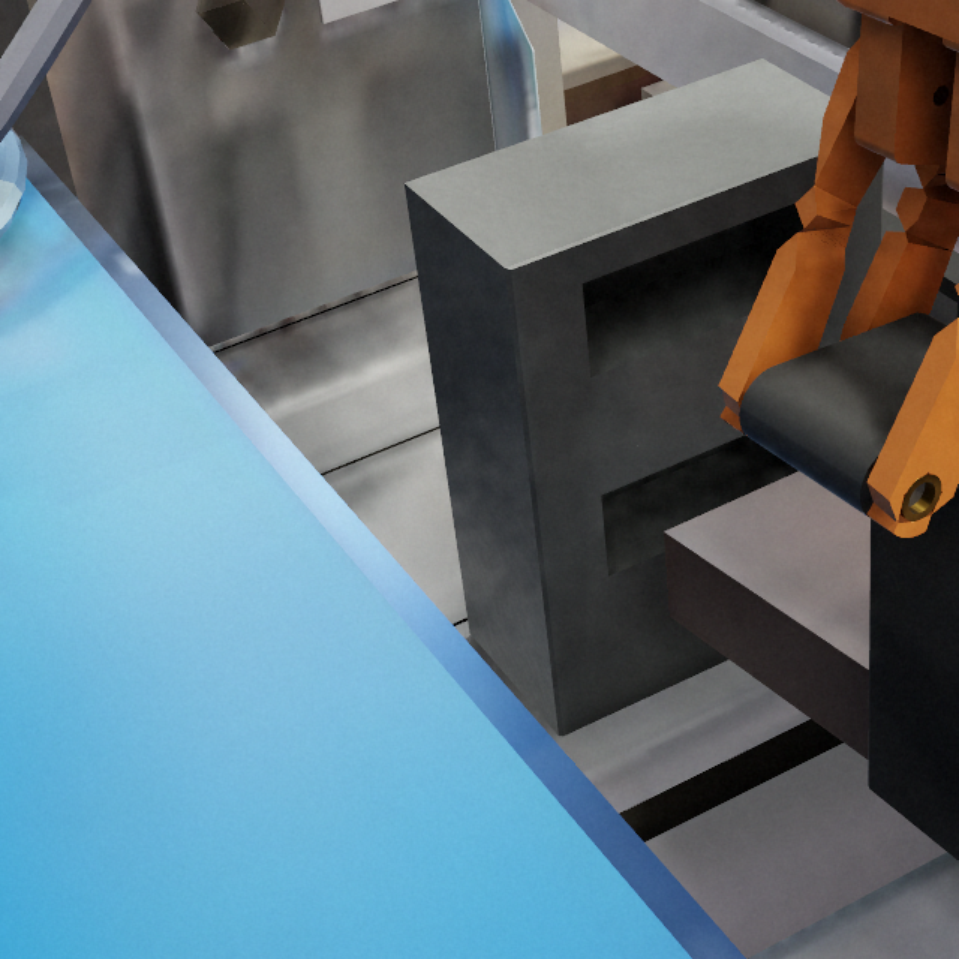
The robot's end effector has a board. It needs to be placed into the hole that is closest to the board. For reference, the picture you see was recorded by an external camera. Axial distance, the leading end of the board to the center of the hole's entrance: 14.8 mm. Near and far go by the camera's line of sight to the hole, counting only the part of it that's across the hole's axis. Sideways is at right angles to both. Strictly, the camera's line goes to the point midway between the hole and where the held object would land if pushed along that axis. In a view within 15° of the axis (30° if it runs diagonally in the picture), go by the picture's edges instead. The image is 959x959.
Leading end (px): (769, 527)
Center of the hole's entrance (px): (714, 489)
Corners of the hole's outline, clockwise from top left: (601, 495), (818, 404), (819, 484), (608, 576)
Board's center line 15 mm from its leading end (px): (826, 562)
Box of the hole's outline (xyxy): [601, 404, 819, 576]
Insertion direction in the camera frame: [-0.47, -0.48, 0.74]
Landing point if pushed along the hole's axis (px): (722, 486)
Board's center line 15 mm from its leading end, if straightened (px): (821, 571)
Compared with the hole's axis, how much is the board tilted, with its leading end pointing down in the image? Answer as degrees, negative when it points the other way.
6.6
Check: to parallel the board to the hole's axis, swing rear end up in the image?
No
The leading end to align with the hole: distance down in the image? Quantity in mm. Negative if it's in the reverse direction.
1.5
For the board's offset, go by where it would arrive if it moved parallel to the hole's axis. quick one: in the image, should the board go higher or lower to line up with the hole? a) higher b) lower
b
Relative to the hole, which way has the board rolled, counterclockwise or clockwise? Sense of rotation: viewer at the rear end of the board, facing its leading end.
Clockwise
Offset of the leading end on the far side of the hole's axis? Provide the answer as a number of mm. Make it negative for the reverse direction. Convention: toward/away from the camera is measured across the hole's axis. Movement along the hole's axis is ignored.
1.0
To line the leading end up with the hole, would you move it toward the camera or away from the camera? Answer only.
Toward
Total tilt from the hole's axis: 6.7°
